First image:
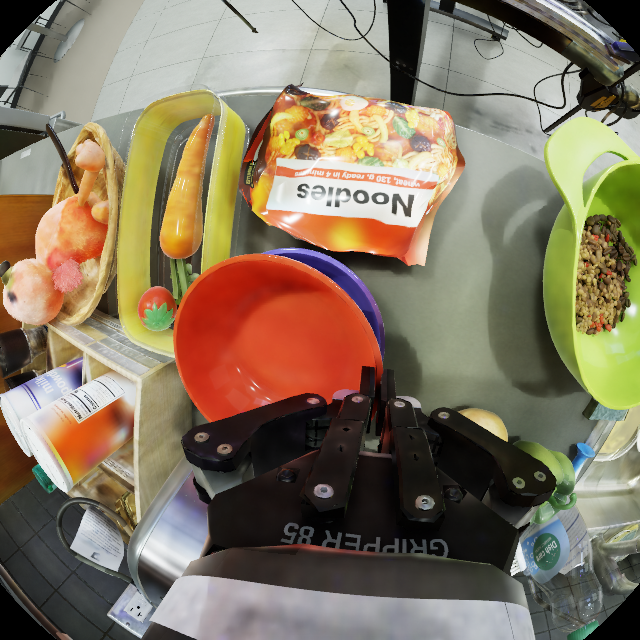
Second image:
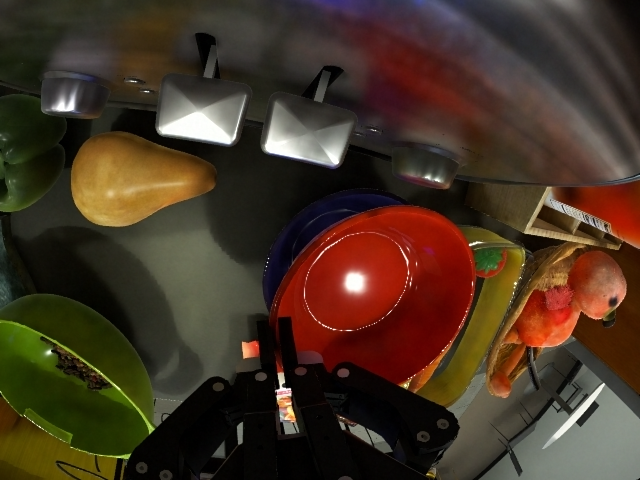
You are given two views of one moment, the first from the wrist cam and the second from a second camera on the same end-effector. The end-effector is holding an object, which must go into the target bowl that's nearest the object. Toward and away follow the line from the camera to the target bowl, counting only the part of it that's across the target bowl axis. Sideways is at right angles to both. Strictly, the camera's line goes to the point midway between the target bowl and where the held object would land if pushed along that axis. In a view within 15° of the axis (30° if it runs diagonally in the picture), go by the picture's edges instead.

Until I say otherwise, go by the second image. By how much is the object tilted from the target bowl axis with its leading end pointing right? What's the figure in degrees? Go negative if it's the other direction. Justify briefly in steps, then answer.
Leading end at (359, 284)
30 mm back along its center line: (375, 305)
If it were straight, that would be at (374, 307)
The difference has a component of 1.9 px right
At about 1.53 px/mm, that's 1.9 / 1.53 = 1.2 mm
Its tail end leans asin(1.2 / 30) = 2° that way, so its leading end points left
Answer: -2
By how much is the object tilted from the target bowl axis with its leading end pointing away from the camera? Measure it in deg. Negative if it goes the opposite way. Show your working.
Leading end at (359, 284)
30 mm back along its center line: (375, 305)
If it were straight, that would be at (374, 307)
The difference has a component of 0.9 px towards the camera
At about 1.11 px/mm, that's 0.9 / 1.11 = 0.8 mm
Its tail end leans asin(0.8 / 30) = 2° that way, so its leading end points away from the camera
Answer: 2
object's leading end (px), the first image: (289, 345)
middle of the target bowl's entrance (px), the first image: (291, 342)
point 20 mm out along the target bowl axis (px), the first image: (282, 351)
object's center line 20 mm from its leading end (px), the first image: (279, 355)
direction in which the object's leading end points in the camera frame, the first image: [0.24, -0.29, 0.93]
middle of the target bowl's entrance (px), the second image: (356, 281)
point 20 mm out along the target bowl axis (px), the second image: (366, 295)
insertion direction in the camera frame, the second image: [-0.23, -0.37, 0.90]
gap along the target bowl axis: 6.0 mm
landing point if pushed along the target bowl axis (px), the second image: (356, 280)
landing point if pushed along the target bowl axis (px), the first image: (291, 342)
